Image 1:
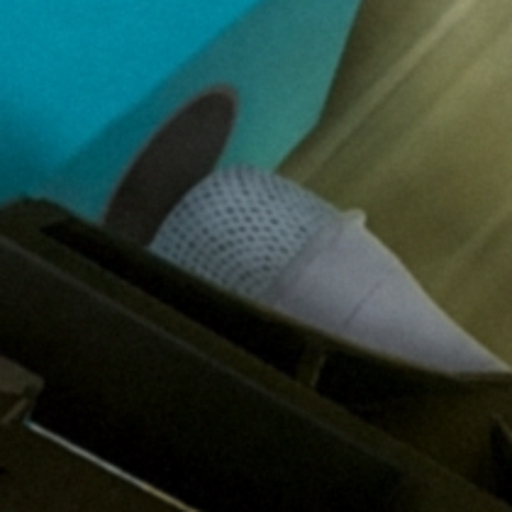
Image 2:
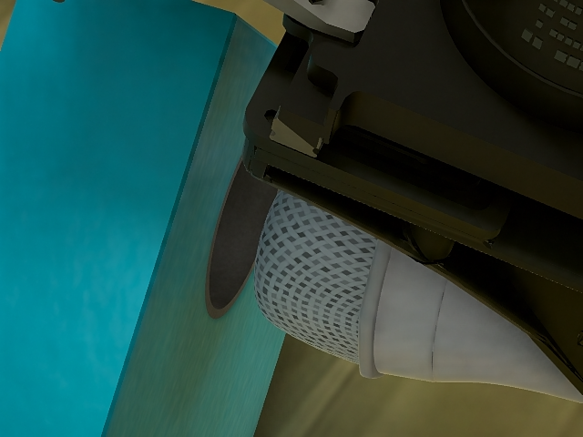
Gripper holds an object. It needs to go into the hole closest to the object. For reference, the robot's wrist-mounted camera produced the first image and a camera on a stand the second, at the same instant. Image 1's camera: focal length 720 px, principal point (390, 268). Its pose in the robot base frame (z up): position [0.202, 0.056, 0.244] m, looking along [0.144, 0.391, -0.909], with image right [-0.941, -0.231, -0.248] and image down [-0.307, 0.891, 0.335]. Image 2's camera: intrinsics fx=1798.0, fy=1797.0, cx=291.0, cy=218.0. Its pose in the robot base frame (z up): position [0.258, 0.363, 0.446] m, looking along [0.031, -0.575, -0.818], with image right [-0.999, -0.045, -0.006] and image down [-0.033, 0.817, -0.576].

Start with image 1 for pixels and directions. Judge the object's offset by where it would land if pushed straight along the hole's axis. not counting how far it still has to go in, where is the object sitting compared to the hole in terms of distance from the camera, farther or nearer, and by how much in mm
farther, 1.8 mm

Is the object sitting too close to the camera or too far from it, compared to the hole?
Too far

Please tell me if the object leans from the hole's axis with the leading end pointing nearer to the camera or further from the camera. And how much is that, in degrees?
further, 4 degrees
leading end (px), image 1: (189, 217)
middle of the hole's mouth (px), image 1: (171, 178)
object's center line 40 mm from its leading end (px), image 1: (321, 319)
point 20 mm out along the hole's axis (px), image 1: (240, 227)
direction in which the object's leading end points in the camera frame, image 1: [-0.80, -0.60, 0.08]
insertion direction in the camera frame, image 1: [-0.82, -0.58, 0.01]
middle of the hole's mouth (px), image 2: (247, 214)
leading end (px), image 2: (272, 239)
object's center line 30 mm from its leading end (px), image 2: (392, 271)
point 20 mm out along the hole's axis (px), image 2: (326, 239)
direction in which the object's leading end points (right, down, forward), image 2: [-0.93, -0.25, 0.28]
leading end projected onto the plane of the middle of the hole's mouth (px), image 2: (239, 228)
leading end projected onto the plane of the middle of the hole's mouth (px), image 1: (160, 196)
